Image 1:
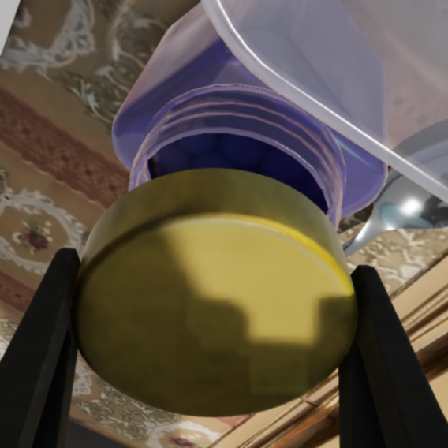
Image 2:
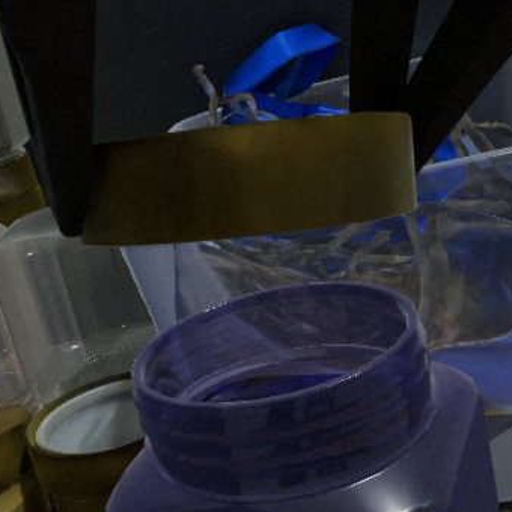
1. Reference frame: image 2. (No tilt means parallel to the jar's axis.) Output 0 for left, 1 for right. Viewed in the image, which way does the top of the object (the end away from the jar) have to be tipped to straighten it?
0
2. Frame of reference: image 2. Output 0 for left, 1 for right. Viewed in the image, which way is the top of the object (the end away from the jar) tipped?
1
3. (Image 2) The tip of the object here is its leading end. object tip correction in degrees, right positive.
7.7
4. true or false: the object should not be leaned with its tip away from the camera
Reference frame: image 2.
false
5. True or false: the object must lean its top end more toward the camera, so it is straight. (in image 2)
True
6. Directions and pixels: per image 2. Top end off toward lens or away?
away
